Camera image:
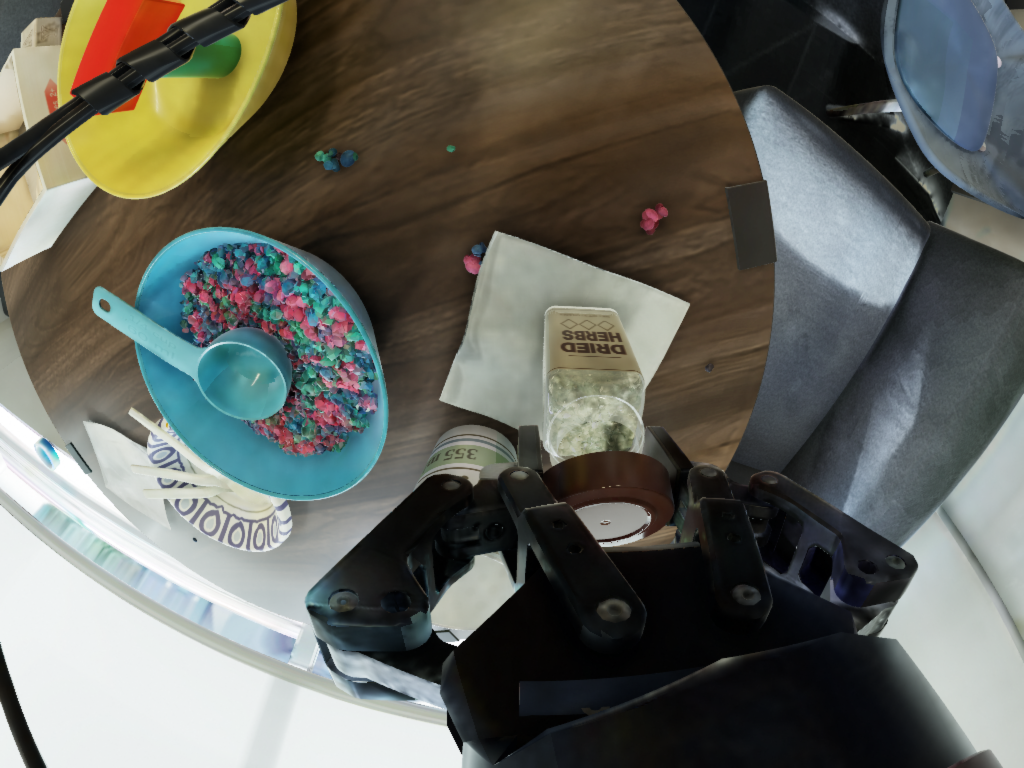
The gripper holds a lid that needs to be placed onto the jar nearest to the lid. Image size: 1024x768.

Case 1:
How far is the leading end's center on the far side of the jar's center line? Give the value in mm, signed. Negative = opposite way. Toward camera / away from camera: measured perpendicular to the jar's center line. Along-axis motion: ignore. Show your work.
Leading end at (602, 488), jar at (598, 453)
Gap along the axis ≈ 26.4 mm
Pushed straight on, it lands at (595, 439)
Its miss has a component of 14.0 px to the near side
Scale that way ≈ 2.02 px/mm
Offset = 14.0 / 2.02 = 6.9 mm
Answer: -6.9
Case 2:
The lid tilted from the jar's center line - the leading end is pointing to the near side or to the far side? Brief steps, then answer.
Leading end at (602, 488)
10 mm back along its center line: (605, 515)
If it were straight, that would be at (605, 510)
The difference has a component of 5.5 px to the far side
At about 2.08 px/mm, that's 5.5 / 2.08 = 2.6 mm
Its rear end leans asin(2.6 / 10) = 15° that way, so its leading end points to the near side
Answer: Near side
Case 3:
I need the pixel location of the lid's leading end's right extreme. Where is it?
(669, 479)
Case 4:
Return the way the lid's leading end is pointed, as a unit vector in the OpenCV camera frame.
[0.02, -0.72, 0.69]
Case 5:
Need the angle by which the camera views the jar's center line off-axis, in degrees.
40°
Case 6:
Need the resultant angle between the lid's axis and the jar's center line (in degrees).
15°
